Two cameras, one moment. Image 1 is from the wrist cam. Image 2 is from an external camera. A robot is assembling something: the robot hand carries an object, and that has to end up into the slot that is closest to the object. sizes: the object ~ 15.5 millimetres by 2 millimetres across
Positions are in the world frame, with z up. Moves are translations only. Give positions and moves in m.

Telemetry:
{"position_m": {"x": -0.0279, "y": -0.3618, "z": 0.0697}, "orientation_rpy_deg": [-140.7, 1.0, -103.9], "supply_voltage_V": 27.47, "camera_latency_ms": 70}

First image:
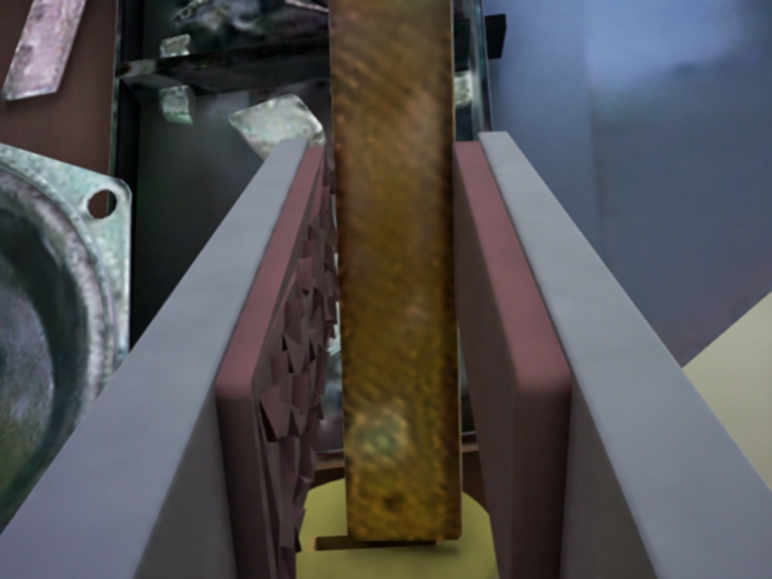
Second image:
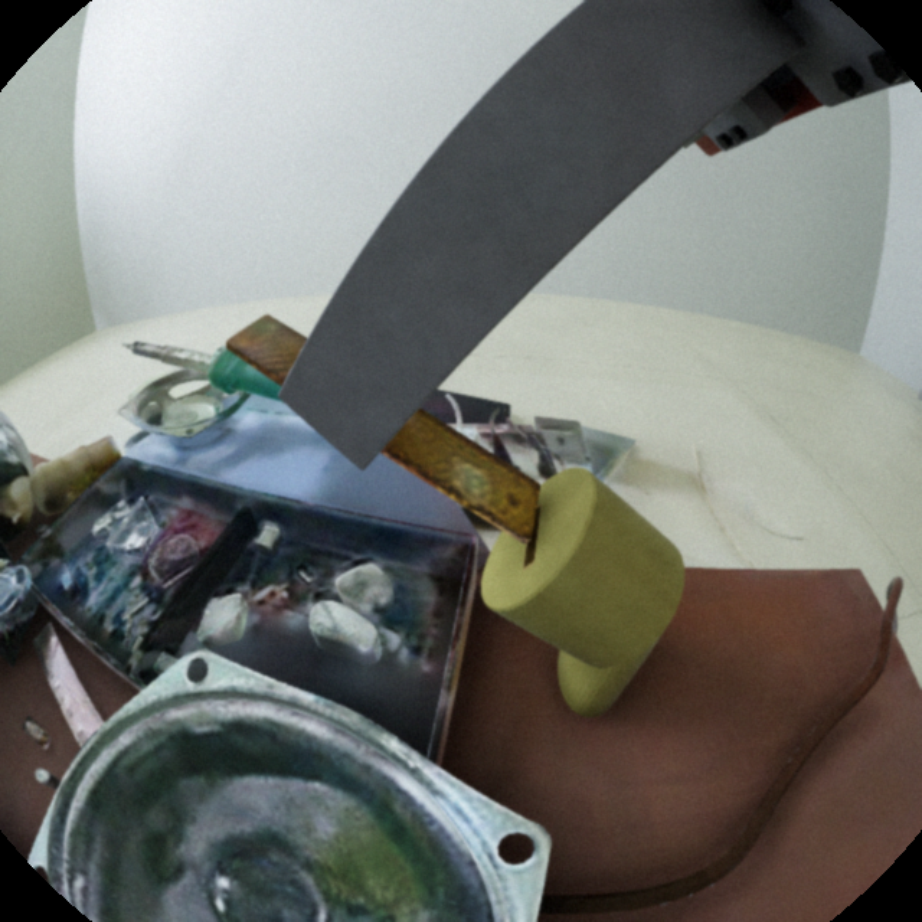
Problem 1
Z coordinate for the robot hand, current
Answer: 0.0697

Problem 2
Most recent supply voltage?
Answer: 27.47 V
